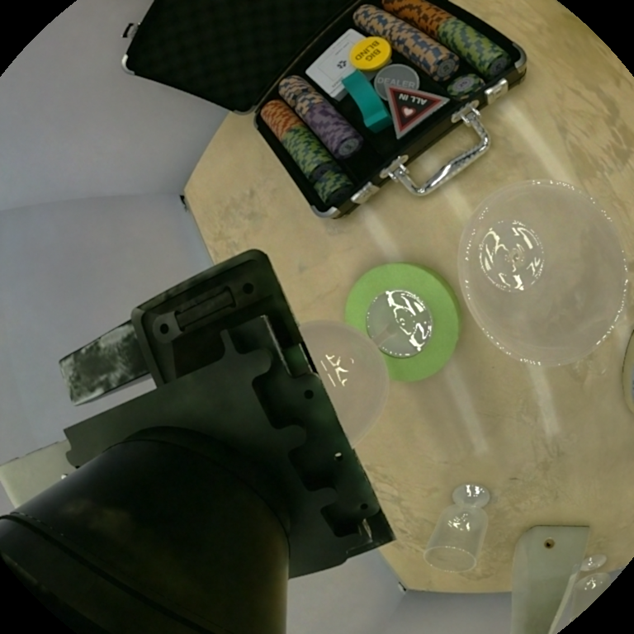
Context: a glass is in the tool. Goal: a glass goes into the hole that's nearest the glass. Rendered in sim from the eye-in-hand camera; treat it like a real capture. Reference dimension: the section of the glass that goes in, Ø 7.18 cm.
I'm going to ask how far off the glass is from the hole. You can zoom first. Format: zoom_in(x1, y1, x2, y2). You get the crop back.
zoom_in(310, 200, 530, 420)
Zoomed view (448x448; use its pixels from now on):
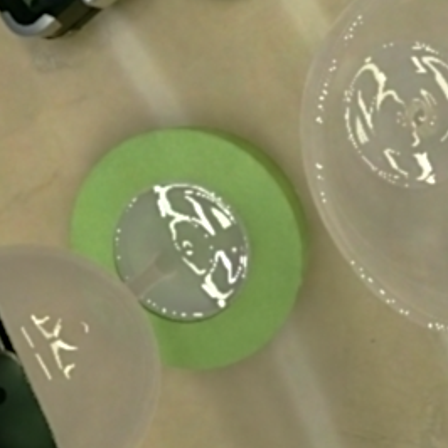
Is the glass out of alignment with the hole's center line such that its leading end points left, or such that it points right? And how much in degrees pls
1 deg left
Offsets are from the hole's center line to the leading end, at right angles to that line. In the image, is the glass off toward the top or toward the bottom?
Top
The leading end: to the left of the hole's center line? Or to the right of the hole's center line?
Right
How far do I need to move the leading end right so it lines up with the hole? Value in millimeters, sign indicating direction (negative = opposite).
-4.0
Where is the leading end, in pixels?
(180, 250)
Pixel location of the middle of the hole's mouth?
(177, 255)
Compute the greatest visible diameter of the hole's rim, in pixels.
143
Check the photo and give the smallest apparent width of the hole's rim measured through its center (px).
129
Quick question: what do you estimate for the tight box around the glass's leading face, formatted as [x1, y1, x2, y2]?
[116, 178, 251, 317]
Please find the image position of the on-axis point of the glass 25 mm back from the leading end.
(163, 264)
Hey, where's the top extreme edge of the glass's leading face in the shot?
(186, 179)
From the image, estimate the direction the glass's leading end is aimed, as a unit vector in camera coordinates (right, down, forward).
[0.57, -0.25, 0.78]
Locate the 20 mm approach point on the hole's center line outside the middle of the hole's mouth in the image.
(163, 266)
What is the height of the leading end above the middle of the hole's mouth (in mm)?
7.1
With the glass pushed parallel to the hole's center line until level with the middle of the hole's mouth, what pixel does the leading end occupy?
(185, 246)
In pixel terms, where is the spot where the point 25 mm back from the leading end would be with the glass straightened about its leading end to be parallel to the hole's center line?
(162, 264)
